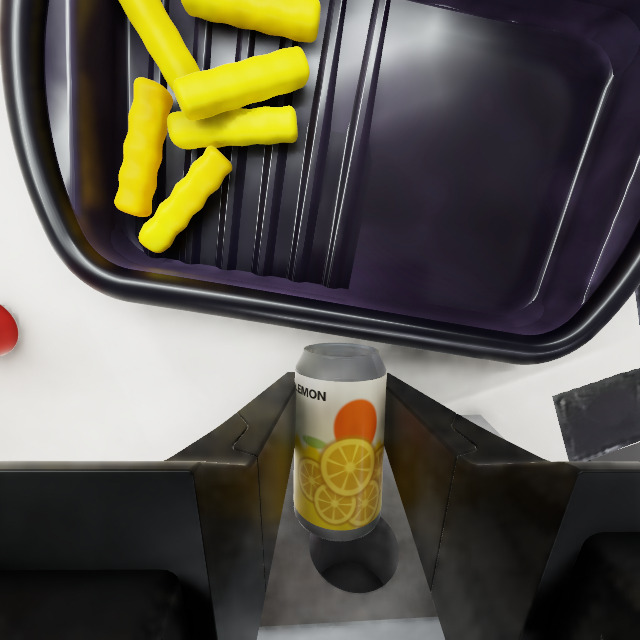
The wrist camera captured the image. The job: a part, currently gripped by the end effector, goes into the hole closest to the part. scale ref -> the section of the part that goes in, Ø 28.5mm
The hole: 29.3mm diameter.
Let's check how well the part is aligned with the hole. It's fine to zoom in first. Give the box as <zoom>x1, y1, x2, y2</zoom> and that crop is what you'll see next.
<zoom>150, 260, 530, 640</zoom>
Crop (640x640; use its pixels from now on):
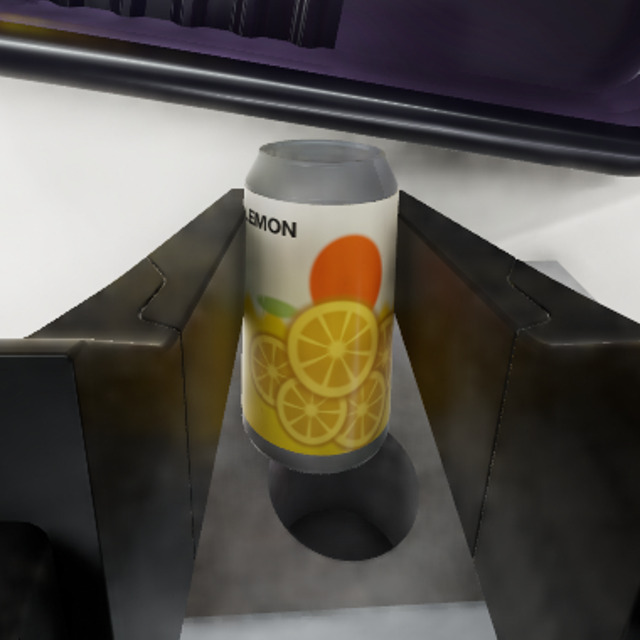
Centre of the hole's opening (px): (342, 476)
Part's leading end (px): (314, 418)
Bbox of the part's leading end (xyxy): [242, 373, 388, 477]
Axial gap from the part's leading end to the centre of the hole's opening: 11.1 mm
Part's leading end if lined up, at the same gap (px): (344, 430)
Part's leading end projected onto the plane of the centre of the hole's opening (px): (313, 463)

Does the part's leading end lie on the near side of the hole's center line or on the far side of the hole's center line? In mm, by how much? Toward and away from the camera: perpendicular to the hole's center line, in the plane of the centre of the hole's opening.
Far side, 2.1 mm

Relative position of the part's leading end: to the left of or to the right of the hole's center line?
Left

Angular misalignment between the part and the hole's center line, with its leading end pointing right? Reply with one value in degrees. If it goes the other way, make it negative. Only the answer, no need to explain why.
+1

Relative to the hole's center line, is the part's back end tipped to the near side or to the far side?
Far side

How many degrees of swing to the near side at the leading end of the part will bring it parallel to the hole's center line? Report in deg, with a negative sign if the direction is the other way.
-10
